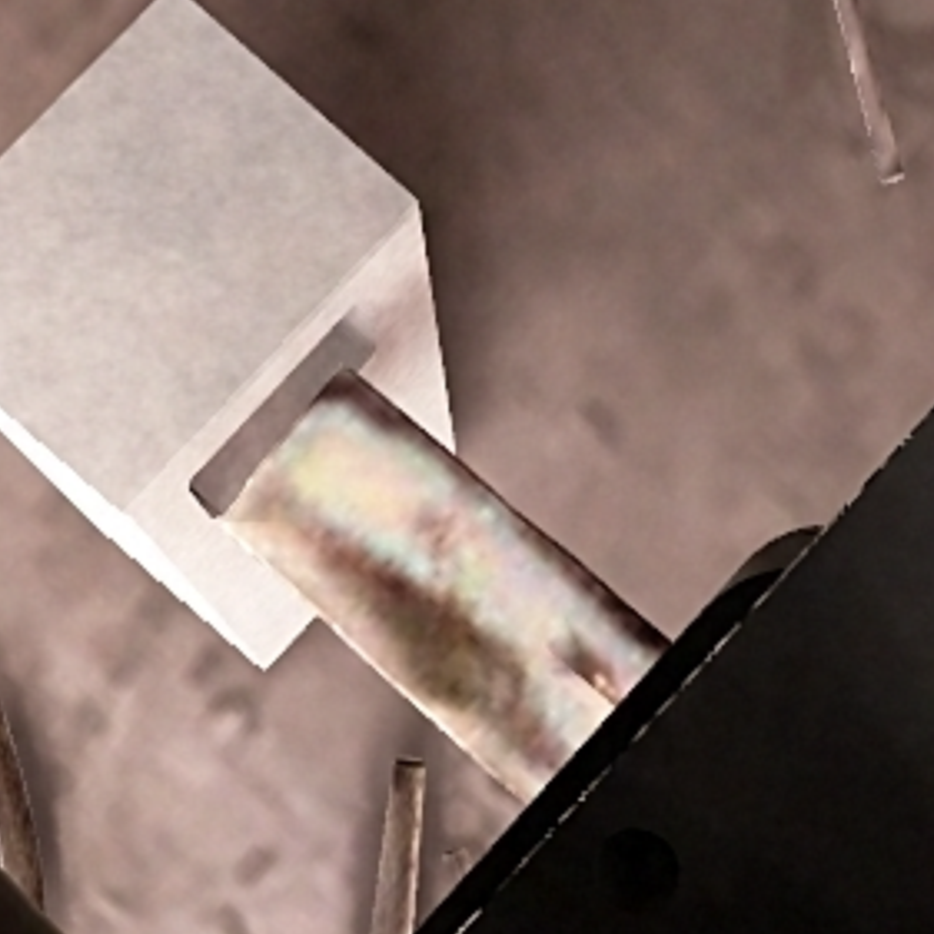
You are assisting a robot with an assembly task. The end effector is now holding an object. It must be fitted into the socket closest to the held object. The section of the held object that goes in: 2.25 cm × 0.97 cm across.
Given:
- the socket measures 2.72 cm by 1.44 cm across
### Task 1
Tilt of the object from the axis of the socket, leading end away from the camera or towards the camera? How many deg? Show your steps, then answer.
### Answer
Leading end at (282, 445)
30 mm back along its center line: (499, 632)
If it were straight, that would be at (496, 632)
The difference has a component of 2.3 px away from the camera
At about 1.5 px/mm, that's 2.3 / 1.5 = 1.5 mm
Its back end leans asin(1.5 / 30) = 3° that way, so its leading end points towards the camera
Answer: towards, 3°

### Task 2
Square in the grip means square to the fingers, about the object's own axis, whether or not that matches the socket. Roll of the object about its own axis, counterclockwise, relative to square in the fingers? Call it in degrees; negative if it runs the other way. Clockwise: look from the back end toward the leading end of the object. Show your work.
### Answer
Across its leading end, its midline runs from (217, 520) to (348, 370)
Square in the fingers, that would run from (227, 523) to (340, 364)
So it's rolled about 19° clockwise
Answer: -19

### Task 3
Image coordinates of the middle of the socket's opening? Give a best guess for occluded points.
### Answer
(287, 412)

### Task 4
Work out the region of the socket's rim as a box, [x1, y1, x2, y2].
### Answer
[184, 291, 379, 525]

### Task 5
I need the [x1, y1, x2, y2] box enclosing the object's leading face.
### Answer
[212, 362, 351, 519]

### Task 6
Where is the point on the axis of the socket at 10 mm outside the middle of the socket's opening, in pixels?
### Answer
(359, 475)

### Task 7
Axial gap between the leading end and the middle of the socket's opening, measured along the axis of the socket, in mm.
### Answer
1.9 mm

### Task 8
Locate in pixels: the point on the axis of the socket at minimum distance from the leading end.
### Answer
(301, 424)
